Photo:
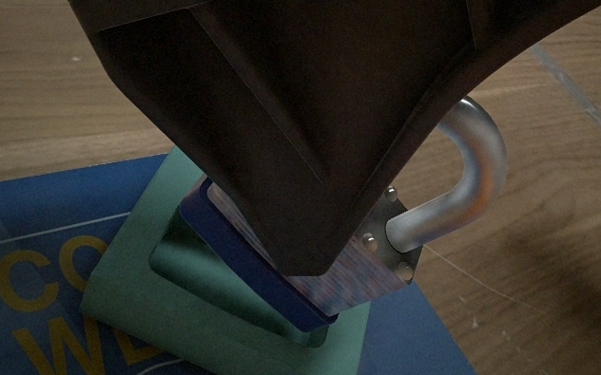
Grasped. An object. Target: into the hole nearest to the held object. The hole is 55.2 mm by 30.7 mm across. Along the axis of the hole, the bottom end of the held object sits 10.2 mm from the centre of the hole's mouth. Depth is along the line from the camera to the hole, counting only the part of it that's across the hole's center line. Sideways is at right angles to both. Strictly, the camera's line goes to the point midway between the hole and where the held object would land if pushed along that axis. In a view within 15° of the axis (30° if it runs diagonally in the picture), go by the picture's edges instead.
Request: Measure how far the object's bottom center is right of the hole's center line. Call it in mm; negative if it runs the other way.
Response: -1.8
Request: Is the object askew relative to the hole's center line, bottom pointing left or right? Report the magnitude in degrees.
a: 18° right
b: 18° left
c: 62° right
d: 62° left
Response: b
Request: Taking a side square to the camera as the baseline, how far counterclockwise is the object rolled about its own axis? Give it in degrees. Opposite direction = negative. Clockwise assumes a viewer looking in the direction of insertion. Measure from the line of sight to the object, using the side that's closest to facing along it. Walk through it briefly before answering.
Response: Across its bottom, its midline runs from (193, 183) to (318, 307)
Square to the camera, that would run from (214, 168) to (303, 328)
So it's rolled about 22° counterclockwise
Answer: +22
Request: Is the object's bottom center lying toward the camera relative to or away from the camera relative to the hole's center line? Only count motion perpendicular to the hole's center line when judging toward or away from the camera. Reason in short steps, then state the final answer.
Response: Bottom at (258, 247), hole at (249, 272)
Gap along the axis ≈ 10.2 mm
Pushed straight in, it lands at (246, 266)
Its miss has a component of 3.1 px away from the camera
Scale that way ≈ 2.74 px/mm
Offset = 3.1 / 2.74 = 1.1 mm
Answer: Away
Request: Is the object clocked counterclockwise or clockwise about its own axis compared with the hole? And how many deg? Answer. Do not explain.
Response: Clockwise, 8°
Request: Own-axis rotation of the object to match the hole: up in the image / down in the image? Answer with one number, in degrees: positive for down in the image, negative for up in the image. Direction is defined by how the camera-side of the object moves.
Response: +8
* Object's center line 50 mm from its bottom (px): (392, 173)
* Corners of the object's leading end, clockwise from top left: (216, 156), (333, 276), (302, 342), (168, 213)
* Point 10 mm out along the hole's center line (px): (261, 254)
